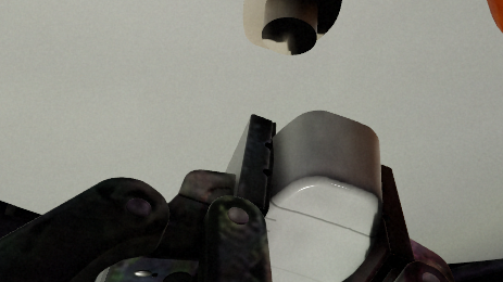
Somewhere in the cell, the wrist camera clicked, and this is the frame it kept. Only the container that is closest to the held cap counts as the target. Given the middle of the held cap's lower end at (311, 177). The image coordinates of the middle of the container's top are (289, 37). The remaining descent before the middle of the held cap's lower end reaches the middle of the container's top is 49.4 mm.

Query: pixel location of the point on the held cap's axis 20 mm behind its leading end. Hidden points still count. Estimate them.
(308, 237)
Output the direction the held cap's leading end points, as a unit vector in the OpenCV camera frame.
[0.07, -0.60, 0.80]
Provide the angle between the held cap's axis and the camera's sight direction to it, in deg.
45 deg
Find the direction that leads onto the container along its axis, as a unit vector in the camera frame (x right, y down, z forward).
[0.05, -0.82, 0.57]
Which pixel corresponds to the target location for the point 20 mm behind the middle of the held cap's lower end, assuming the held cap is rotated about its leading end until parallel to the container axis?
(308, 250)
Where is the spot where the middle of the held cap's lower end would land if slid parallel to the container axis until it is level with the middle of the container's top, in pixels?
(316, 40)
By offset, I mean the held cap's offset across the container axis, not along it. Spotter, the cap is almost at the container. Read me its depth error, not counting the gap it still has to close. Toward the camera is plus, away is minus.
-0.8 mm
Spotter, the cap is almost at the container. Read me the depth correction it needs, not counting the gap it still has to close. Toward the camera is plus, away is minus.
+0.8 mm
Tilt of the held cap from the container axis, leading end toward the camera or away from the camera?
away
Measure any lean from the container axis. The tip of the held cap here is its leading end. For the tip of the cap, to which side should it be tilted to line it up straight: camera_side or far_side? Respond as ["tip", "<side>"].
["tip", "camera_side"]
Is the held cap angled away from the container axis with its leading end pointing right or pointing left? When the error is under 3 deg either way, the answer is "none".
none
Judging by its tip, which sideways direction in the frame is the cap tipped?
Right
